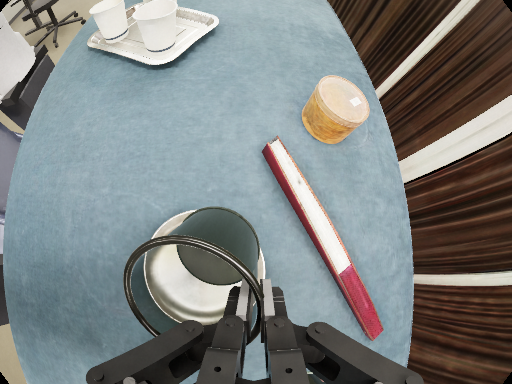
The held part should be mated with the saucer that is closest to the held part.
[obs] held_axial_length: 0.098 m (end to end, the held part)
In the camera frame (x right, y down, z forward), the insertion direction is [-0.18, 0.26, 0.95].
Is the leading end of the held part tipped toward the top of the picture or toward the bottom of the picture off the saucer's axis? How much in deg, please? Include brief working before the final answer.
Leading end at [217, 247]
50 mm back along its center line: [204, 271]
If it were straight, that would be at [217, 247]
The difference has a component of 24.8 px toward the bottom of the picture
At about 1.28 px/mm, that's 24.8 / 1.28 = 19.4 mm
Its rear end leans asin(19.4 / 50) = 23° that way, so its leading end points toward the top of the picture
Answer: up, 23°
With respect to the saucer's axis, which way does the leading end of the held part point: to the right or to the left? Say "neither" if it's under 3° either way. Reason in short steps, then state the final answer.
Leading end at [217, 247]
50 mm back along its center line: [204, 271]
If it were straight, that would be at [217, 247]
The difference has a component of 12.9 px to the left
At about 1.3 px/mm, that's 12.9 / 1.3 = 9.9 mm
Its rear end leans asin(9.9 / 50) = 11° that way, so its leading end points to the right
Answer: right
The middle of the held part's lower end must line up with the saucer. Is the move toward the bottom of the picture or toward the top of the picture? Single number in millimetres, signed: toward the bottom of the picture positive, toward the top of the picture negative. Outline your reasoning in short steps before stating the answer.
Leading end at [217, 247], saucer at [203, 271]
Gap along the axis ≈ 28.6 mm
Pushed straight in, it lands at [217, 247]
Its miss has a component of 24.0 px toward the top of the picture
Scale that way ≈ 0.88 px/mm
Offset = 24.0 / 0.88 = 27.3 mm
Answer: 27.3
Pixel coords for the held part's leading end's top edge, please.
[214, 205]
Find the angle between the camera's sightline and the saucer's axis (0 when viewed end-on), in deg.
7°
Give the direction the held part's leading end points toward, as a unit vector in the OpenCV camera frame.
[0.04, -0.13, 0.99]
